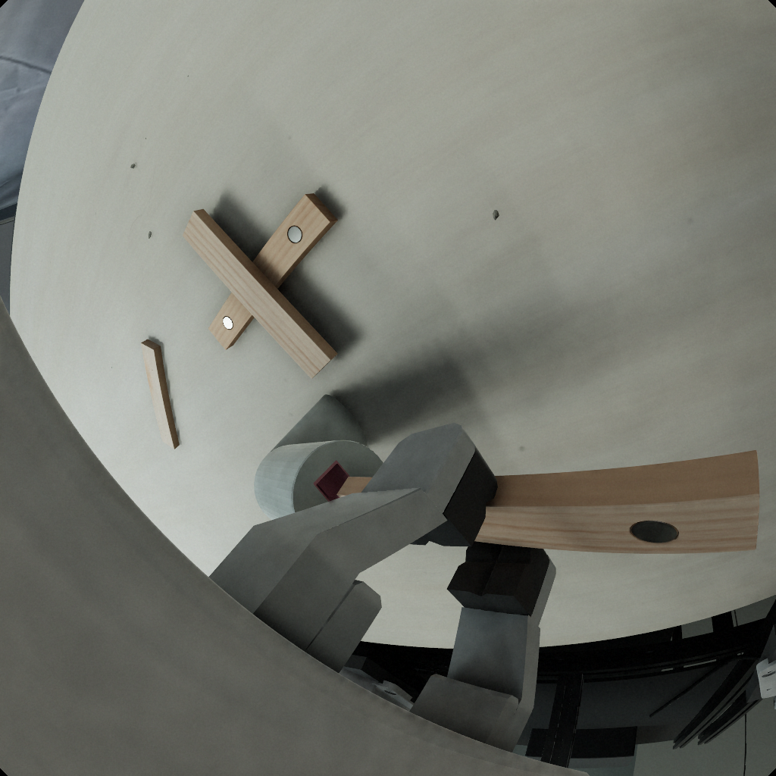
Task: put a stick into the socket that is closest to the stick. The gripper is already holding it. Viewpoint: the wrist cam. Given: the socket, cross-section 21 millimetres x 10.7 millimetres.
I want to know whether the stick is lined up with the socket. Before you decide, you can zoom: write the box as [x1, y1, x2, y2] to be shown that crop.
[280, 430, 430, 580]
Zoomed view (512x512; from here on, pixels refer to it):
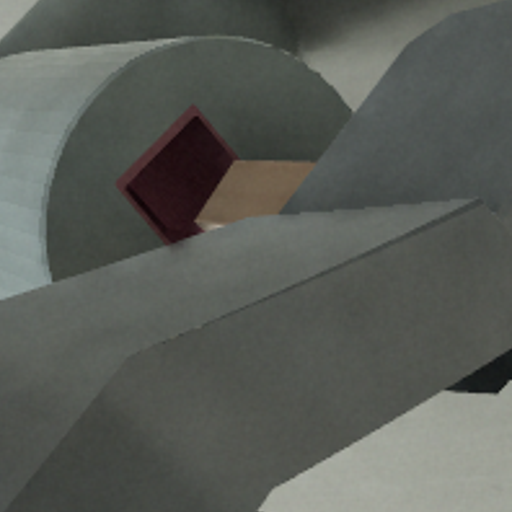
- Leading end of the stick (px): [278, 244]
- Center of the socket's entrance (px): [225, 227]
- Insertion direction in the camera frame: [-0.55, 0.16, 0.82]
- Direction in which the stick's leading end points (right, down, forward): [-0.58, 0.19, 0.79]
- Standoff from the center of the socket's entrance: 7.8 mm
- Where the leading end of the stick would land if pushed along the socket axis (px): [240, 236]

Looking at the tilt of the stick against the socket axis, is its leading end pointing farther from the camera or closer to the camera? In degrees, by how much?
1° closer

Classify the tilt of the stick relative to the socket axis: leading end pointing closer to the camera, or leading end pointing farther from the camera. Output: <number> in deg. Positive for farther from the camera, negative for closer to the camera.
-1

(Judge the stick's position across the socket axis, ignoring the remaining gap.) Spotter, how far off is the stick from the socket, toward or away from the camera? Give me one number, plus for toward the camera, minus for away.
-1.8 mm

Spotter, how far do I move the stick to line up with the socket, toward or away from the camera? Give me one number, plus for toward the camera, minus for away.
+1.8 mm

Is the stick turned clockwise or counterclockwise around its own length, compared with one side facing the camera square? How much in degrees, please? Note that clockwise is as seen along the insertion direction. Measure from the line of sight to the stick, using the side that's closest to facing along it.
29° clockwise

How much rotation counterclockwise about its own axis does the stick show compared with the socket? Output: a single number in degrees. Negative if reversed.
+9
